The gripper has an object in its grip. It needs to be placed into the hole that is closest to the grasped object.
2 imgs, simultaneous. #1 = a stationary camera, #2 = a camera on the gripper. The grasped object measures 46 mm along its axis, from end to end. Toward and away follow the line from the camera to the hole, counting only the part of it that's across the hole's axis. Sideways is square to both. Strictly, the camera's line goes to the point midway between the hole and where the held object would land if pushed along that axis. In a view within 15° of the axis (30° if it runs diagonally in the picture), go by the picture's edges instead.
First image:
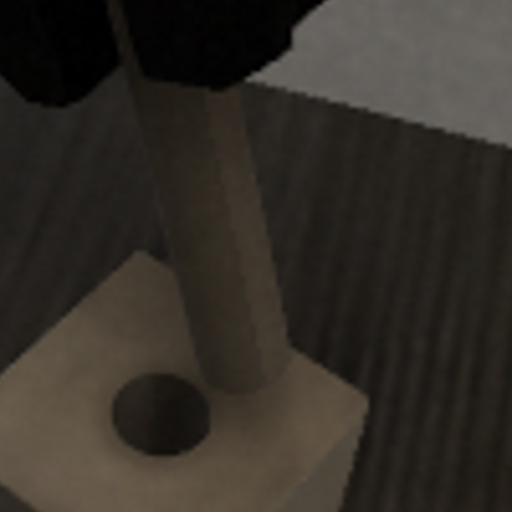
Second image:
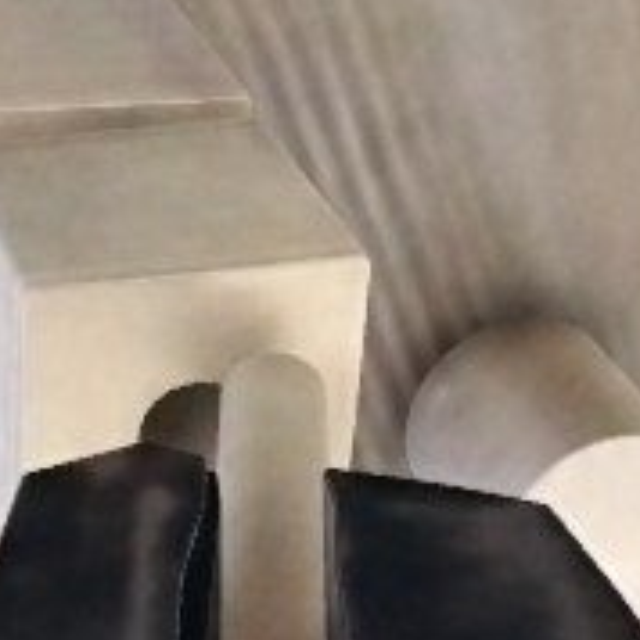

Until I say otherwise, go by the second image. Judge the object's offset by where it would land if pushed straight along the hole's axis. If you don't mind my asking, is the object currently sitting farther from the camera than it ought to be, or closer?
closer
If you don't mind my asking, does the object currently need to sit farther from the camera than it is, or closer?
farther
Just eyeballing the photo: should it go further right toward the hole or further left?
It should go further left.
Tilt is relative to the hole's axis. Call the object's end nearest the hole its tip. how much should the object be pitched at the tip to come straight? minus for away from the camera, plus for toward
+11°
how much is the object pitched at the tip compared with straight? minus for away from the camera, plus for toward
-11°
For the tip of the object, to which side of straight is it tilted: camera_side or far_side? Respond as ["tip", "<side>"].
["tip", "far_side"]
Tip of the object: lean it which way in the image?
Left
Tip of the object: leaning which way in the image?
Right
